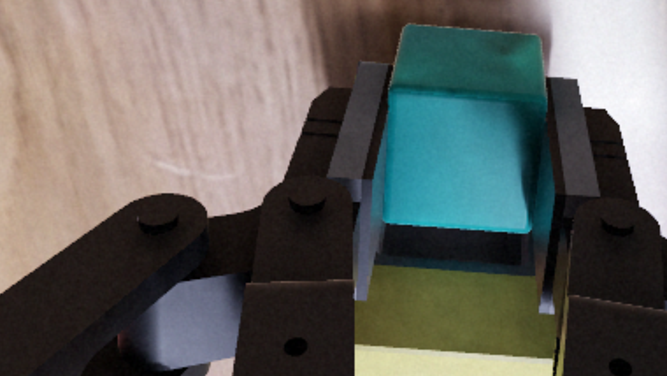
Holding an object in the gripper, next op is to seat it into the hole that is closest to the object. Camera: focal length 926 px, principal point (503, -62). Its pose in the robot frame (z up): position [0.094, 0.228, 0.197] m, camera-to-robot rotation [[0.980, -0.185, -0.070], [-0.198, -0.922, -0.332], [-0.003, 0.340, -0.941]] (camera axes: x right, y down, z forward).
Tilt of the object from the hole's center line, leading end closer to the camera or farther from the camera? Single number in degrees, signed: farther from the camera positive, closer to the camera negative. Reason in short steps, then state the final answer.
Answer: If it were straight, the object would be seen about 34° from end-on
It's seen about 55° from end-on
Its back end leans 55 - 34 = 21° farther from the camera, so its leading end points closer to the camera
=> -21
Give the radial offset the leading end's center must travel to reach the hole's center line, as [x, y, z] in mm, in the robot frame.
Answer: [0.1, 1.0, -2.6]
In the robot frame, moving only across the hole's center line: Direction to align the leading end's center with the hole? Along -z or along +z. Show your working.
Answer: Move right ≈ -0.3 mm, along [0.96, -0.29, 0.00]
Move farther from the camera ≈ 2.8 mm, along [0.11, 0.34, -0.93]
z: -0.3 × 0.0 + 2.8 × -0.93 = -2.6 mm
=> -z
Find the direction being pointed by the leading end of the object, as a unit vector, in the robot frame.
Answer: [-0.29, -0.96, 0.01]
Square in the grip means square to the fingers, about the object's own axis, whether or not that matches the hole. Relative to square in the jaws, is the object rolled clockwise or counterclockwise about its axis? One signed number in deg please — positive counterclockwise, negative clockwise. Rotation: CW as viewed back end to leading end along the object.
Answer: 0
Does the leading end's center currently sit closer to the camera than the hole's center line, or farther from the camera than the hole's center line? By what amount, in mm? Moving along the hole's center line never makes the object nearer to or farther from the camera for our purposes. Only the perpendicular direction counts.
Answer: Closer, 2.8 mm
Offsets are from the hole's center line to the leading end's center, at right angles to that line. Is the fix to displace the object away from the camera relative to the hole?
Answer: Yes
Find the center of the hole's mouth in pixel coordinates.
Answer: (457, 194)
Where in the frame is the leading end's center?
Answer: (459, 187)
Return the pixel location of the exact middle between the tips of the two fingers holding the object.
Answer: (464, 134)
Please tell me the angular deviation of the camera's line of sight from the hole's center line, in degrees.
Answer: 33°
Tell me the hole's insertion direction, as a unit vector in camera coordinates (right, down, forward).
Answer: [-0.08, 0.75, 0.66]
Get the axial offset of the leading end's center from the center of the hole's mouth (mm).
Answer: 6.6 mm
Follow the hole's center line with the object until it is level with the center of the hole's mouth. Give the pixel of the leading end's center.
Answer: (457, 207)
